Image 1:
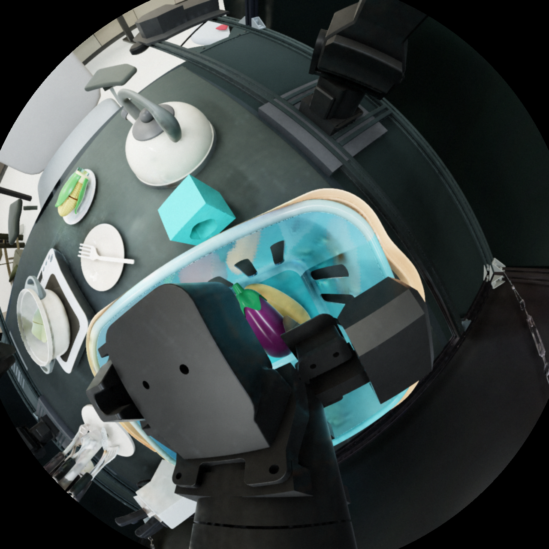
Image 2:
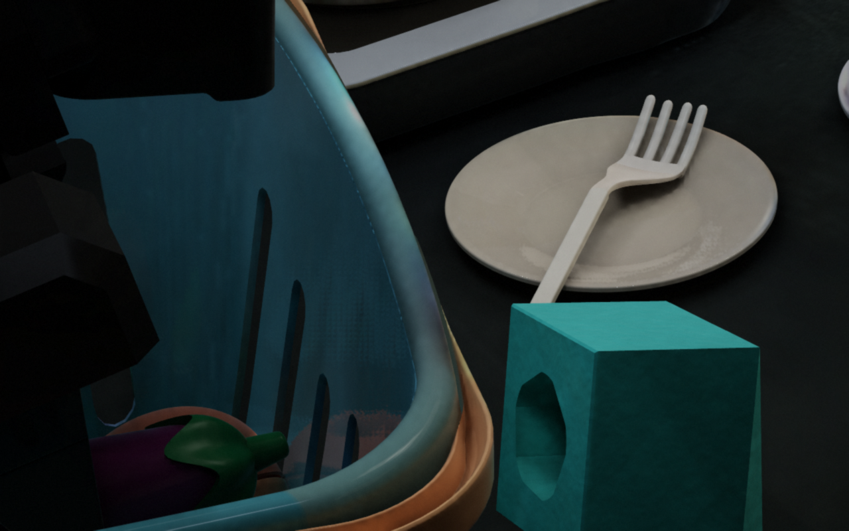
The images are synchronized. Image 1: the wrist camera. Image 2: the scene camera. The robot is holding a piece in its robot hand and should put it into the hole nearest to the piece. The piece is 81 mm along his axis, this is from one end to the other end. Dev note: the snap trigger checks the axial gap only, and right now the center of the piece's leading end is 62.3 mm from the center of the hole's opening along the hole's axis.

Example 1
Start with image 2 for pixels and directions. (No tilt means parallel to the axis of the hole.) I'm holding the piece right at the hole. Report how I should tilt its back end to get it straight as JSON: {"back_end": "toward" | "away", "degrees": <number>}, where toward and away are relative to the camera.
{"back_end": "toward", "degrees": 7.3}
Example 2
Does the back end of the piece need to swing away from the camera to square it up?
No
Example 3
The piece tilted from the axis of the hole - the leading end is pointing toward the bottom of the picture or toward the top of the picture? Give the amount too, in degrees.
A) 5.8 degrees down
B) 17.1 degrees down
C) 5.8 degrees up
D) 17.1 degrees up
D
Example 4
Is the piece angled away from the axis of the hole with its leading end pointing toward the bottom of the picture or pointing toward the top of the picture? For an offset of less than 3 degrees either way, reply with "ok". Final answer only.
Up
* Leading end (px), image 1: (234, 284)
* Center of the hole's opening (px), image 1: (203, 229)
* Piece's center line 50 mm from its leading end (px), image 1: (269, 328)
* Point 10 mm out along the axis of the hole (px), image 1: (208, 237)
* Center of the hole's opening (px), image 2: (539, 435)
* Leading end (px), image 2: (285, 442)
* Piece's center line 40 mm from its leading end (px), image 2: (118, 502)
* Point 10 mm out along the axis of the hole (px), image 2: (499, 437)
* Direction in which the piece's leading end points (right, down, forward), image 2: [0.91, -0.31, 0.26]
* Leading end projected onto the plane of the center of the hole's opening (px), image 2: (539, 433)
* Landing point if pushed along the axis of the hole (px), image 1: (203, 229)
